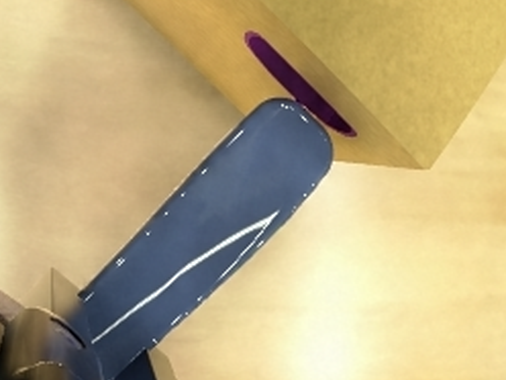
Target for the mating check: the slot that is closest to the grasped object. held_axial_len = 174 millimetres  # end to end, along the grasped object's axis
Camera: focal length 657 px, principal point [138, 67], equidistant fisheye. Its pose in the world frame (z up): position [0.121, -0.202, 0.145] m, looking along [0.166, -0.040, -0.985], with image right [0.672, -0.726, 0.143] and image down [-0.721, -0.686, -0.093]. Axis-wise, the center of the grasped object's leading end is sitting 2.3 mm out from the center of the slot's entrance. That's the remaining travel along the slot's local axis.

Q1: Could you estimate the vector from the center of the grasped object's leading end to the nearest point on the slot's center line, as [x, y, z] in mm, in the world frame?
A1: [0.0, 5.2, -1.7]
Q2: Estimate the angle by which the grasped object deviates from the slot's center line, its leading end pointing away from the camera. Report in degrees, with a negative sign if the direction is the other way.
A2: -10.3
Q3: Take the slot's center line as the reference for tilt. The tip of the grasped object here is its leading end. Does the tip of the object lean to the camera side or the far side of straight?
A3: It leans to the camera side, by 10.3°.
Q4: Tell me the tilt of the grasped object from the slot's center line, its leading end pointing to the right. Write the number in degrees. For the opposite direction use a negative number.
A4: +2.5
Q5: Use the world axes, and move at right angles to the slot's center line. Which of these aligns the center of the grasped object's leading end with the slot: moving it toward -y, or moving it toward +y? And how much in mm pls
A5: 5.2 mm +y
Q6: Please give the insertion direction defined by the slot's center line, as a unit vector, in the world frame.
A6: [1.00, 0.00, 0.00]
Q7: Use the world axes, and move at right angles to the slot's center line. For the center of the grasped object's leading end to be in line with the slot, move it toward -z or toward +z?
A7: -z
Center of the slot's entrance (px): [296, 86]
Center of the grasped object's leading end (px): [312, 116]
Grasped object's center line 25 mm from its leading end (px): [213, 222]
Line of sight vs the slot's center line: 72.5°
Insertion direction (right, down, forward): [0.67, -0.72, 0.17]
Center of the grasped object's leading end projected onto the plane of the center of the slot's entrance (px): [320, 106]
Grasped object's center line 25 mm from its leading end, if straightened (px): [217, 227]
